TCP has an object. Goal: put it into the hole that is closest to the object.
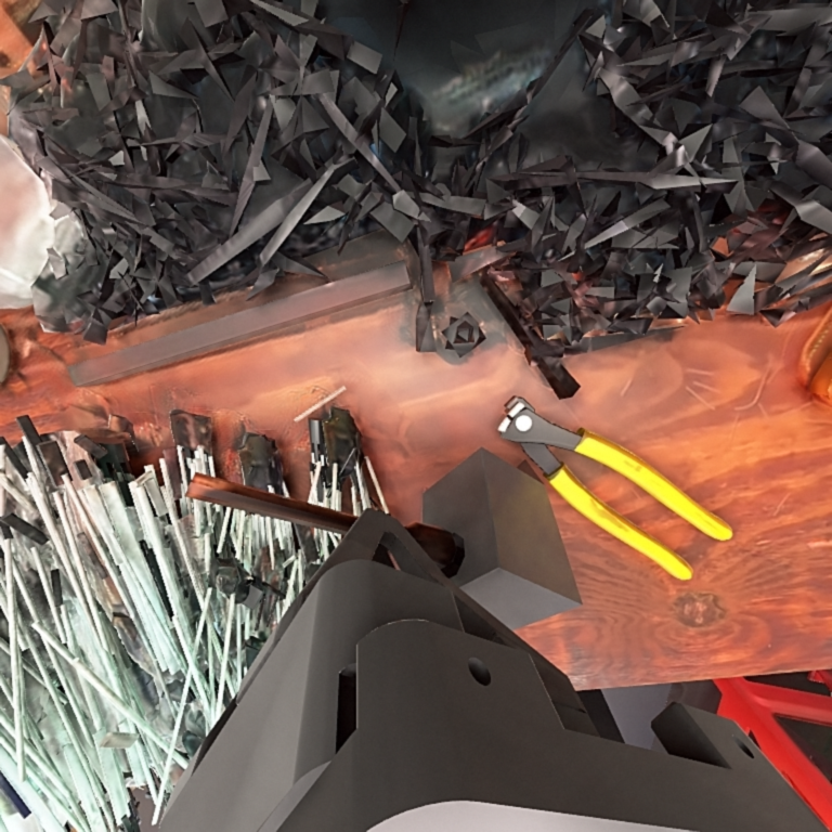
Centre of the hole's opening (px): (449, 555)
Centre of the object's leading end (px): (447, 550)
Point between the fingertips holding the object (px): (373, 527)
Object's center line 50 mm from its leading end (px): (344, 523)
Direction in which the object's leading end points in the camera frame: [0.81, 0.37, 0.45]
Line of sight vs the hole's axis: 54.1°
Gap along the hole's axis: 1.4 mm
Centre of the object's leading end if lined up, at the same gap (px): (446, 554)
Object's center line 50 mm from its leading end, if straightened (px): (348, 507)
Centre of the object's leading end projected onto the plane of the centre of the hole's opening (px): (450, 551)
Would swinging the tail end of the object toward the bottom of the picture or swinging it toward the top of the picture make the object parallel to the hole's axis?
Up
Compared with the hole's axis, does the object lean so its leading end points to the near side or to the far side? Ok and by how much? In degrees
Far side, 3.2°
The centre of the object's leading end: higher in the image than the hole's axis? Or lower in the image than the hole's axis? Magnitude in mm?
Higher, 1.8 mm
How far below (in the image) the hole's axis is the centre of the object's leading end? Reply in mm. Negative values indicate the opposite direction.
-1.8
